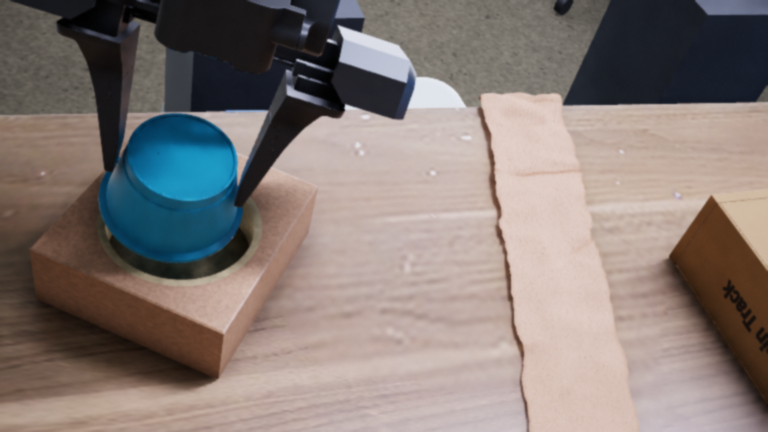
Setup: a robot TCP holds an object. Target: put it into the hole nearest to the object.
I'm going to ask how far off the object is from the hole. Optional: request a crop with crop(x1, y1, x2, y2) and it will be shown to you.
crop(30, 60, 310, 340)
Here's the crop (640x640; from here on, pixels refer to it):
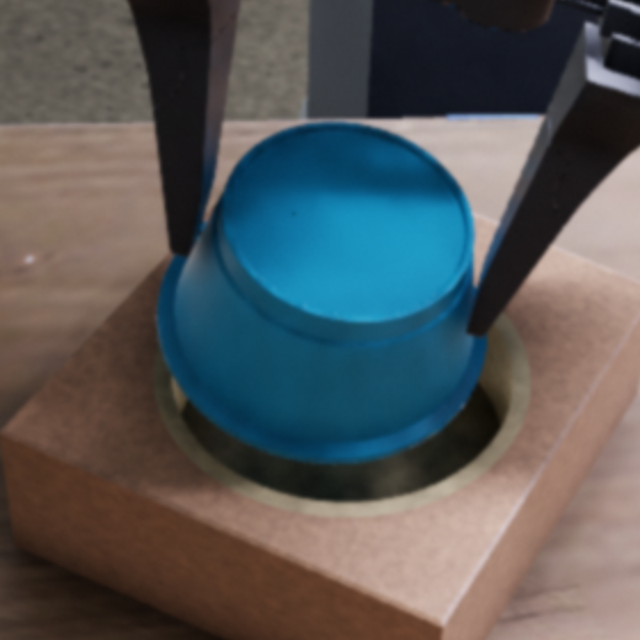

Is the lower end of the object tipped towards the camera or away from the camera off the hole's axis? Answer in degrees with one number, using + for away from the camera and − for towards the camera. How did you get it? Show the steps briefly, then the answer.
Lower end at (325, 325)
30 mm back along its center line: (343, 251)
If it were straight, that would be at (328, 234)
The difference has a component of 14.9 px towards the camera
At about 3.13 px/mm, that's 14.9 / 3.13 = 4.8 mm
Its top leans asin(4.8 / 30) = 9° that way, so its lower end points away from the camera
Answer: 9

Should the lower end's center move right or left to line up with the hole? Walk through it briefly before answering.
Lower end at (325, 325), hole at (346, 371)
Gap along the axis ≈ 8.0 mm
Pushed straight in, it lands at (324, 348)
Its miss has a component of 23.0 px left
Scale that way ≈ 4.33 px/mm
Offset = 23.0 / 4.33 = 5.3 mm
Answer: Right

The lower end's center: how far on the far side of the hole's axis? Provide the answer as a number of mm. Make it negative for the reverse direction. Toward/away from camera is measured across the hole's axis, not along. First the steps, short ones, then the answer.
Lower end at (325, 325), hole at (346, 371)
Gap along the axis ≈ 8.0 mm
Pushed straight in, it lands at (324, 348)
Its miss has a component of 22.2 px away from the camera
Scale that way ≈ 3.12 px/mm
Offset = 22.2 / 3.12 = 7.1 mm
Answer: 7.1

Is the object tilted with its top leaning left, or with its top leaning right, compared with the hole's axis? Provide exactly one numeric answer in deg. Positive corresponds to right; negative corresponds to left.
6

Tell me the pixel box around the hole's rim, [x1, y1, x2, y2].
[171, 254, 512, 502]

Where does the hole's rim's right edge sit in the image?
(513, 378)

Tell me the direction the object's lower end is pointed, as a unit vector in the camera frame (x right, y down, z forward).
[-0.33, 0.54, 0.78]

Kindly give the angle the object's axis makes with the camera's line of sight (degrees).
34 degrees

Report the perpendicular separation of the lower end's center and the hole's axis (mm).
8.9 mm

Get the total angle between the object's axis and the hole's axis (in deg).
11 degrees
